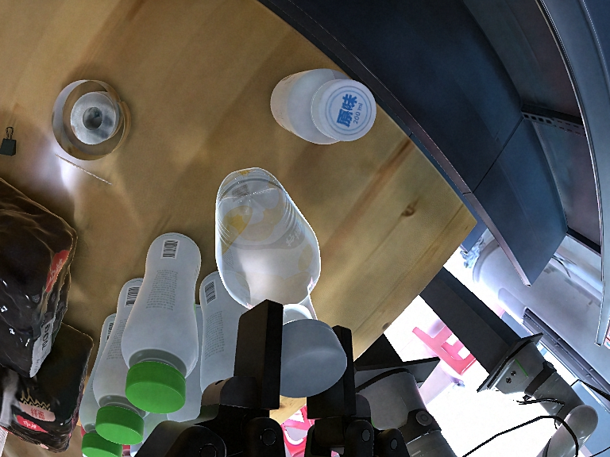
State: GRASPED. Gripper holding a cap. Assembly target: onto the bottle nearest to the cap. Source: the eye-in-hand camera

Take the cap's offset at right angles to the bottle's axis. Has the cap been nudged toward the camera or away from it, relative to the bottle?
Toward it
